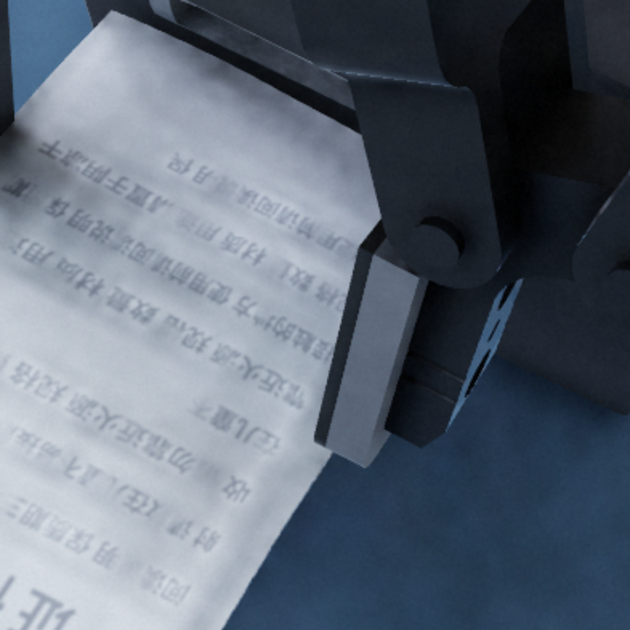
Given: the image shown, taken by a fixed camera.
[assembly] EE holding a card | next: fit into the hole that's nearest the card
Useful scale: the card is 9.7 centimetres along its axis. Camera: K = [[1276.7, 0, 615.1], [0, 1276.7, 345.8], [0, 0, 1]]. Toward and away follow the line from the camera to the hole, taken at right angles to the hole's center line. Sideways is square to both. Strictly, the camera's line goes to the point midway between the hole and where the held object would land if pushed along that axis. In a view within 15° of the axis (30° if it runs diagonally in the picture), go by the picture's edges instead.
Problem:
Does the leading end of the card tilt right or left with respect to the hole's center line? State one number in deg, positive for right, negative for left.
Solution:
0

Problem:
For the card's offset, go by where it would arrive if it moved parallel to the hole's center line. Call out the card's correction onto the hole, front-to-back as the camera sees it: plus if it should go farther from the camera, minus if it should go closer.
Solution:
-6 mm

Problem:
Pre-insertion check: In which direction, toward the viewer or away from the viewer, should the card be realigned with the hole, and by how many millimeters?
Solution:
Toward the viewer, 6 mm

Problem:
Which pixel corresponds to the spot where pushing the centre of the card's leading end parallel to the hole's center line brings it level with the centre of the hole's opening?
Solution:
(305,85)

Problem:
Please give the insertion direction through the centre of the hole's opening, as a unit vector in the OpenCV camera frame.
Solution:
[0.39, -0.81, 0.43]

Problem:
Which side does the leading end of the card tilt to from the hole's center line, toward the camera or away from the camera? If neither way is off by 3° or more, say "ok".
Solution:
ok

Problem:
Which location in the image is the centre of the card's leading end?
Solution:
(295,100)

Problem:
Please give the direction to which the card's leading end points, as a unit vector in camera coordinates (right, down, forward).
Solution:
[0.41, -0.81, 0.42]

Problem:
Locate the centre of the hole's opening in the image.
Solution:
(370,103)

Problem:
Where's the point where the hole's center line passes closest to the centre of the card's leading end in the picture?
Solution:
(360,119)
